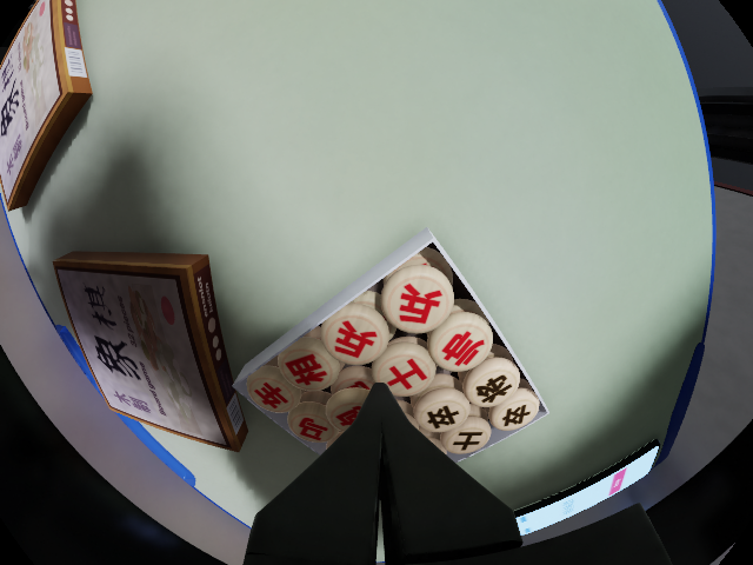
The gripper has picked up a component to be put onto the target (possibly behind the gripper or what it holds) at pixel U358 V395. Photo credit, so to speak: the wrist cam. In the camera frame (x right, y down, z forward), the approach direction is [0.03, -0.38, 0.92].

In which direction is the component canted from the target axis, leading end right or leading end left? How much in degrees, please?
left, 1.6°
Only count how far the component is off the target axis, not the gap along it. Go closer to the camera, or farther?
Farther.
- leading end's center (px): [357, 405]
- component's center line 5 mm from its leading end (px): [357, 414]
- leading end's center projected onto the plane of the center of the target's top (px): [359, 389]
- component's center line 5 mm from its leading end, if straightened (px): [356, 413]
